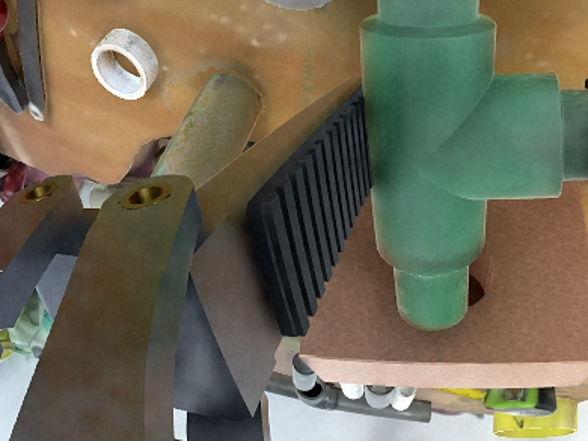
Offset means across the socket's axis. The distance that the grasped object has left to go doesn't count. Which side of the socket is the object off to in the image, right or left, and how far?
Left, 4 mm
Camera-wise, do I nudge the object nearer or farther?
farther
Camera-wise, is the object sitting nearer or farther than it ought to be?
nearer
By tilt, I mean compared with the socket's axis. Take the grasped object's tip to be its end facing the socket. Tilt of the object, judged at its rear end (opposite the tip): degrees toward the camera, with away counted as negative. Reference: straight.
-22°
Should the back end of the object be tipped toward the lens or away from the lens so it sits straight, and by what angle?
Toward the lens, 22°
